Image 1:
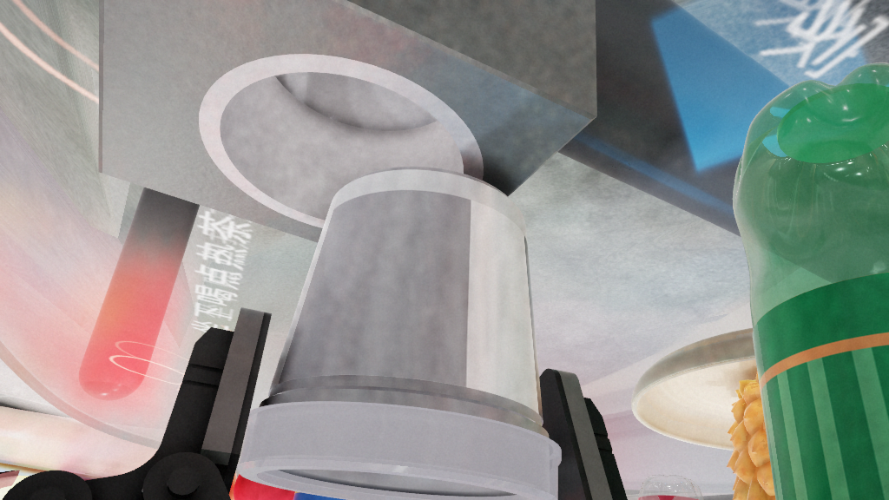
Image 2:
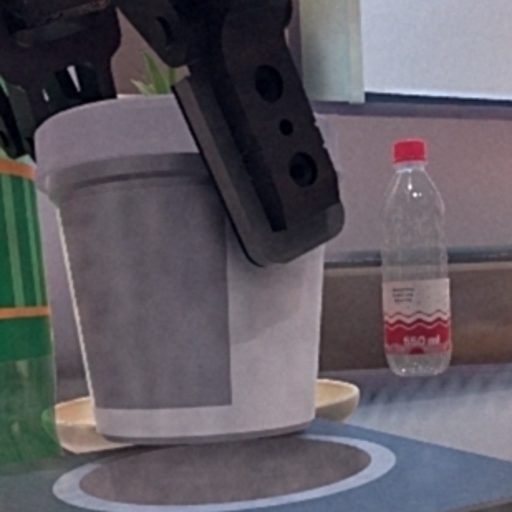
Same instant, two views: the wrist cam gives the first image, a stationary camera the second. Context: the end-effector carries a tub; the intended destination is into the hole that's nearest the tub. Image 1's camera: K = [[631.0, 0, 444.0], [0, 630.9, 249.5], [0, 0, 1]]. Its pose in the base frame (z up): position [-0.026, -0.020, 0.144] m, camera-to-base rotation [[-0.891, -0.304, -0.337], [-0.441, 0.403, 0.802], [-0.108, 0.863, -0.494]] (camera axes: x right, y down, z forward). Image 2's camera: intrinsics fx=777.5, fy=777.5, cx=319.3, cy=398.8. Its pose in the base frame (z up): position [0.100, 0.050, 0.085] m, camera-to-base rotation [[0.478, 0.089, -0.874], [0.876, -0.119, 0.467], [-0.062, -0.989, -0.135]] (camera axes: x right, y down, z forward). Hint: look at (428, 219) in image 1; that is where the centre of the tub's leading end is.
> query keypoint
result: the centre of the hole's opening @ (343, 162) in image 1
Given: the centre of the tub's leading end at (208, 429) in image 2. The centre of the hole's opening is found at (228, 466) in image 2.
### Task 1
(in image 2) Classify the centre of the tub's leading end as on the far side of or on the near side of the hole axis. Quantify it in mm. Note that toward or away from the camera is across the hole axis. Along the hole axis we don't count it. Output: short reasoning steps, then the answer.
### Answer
Image 2: leading end at (208, 429), hole at (228, 466)
Image 1: leading end at (428, 219), hole at (343, 162)
Let g be the gap along the axis, d the offset away from image 2's camera, and s the offset to the right in image 2
s ≈ -3.7 mm
In image 2 it looks 9.2 mm out along the axis: 0.98 g + 0.21 d = 9.2
In image 1 it looks 25.2 mm across the axis (right is positive): 0.86 d - 0.51 s = 25.2
Solving: g = 3.6 mm, d = 27.1 mm
=> Far side, 27.1 mm

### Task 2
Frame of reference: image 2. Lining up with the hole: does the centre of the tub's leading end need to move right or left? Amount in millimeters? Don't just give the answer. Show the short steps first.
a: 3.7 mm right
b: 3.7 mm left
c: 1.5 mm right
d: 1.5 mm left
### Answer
Leading end at (208, 429), hole at (228, 466)
Gap along the axis ≈ 3.6 mm
Pushed straight in, it lands at (209, 444)
Its miss has a component of 16.7 px left
Scale that way ≈ 4.47 px/mm
Offset = 16.7 / 4.47 = 3.7 mm
=> a

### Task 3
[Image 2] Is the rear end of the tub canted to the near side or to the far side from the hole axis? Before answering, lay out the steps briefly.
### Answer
If it were straight, the tub would be seen about 81° from end-on
It's seen about 83° from end-on
Its rear end leans 83 - 81 = 2° to the far side, so its leading end points to the near side
=> Far side

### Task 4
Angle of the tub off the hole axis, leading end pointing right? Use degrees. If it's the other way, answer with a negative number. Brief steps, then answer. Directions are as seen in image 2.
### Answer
Leading end at (208, 429)
50 mm back along its center line: (195, 219)
If it were straight, that would be at (190, 218)
The difference has a component of 4.3 px right
At about 4.31 px/mm, that's 4.3 / 4.31 = 1.0 mm
Its rear end leans asin(1.0 / 50) = 1° that way, so its leading end points left
=> -1
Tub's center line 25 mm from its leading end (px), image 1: (418, 306)
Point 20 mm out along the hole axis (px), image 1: (327, 230)
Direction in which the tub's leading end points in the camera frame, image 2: [0.05, 1.00, 0.08]
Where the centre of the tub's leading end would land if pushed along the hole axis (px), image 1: (430, 208)

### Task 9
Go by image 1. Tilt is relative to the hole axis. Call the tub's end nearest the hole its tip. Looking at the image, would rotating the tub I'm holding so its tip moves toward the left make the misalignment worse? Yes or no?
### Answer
Yes

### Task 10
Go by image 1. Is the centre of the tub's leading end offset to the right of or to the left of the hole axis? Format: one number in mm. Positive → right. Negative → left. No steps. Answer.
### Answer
24.1

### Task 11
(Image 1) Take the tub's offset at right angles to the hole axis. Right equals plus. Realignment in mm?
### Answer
-24.1 mm
